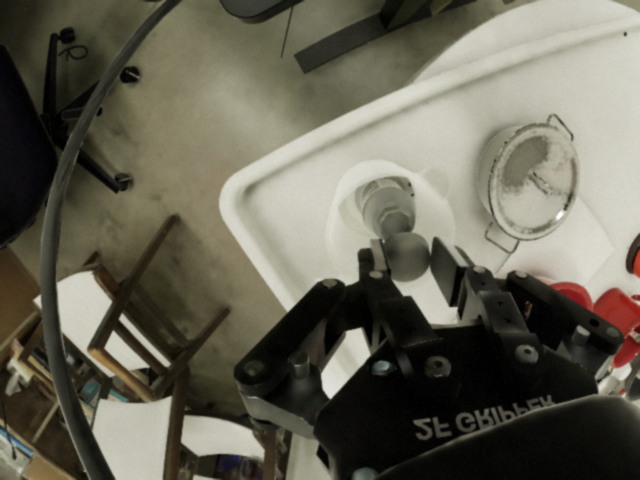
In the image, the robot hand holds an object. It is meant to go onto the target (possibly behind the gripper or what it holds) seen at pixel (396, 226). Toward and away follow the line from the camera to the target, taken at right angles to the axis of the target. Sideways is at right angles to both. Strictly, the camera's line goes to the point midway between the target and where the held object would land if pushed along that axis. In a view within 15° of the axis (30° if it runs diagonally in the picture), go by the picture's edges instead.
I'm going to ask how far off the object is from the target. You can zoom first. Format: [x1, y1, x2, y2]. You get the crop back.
[340, 190, 460, 310]
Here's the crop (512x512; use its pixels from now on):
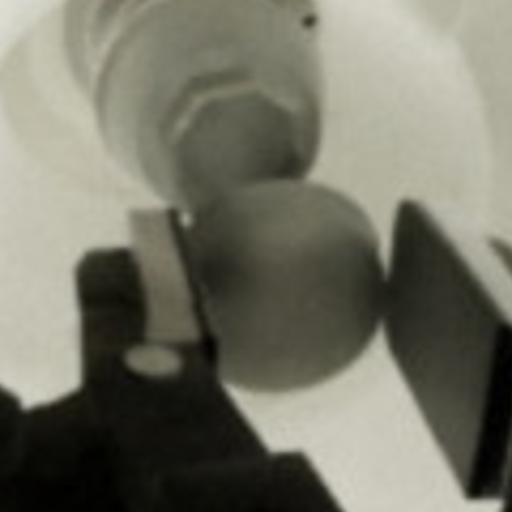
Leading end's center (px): (273, 275)
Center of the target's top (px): (239, 155)
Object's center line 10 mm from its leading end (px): (288, 320)
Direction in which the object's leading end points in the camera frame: [0.04, -0.54, 0.84]
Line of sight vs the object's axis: 37 deg
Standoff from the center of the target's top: 29.1 mm
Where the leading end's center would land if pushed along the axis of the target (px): (234, 188)
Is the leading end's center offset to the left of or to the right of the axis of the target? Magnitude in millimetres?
2.9 mm left
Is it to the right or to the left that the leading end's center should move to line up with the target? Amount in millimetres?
2.9 mm right
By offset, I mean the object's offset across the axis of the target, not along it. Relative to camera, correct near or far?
Near
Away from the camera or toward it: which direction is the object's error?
Away from the camera.
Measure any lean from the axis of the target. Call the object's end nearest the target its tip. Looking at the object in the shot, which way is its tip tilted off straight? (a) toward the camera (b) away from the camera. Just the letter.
a
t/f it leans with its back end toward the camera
false
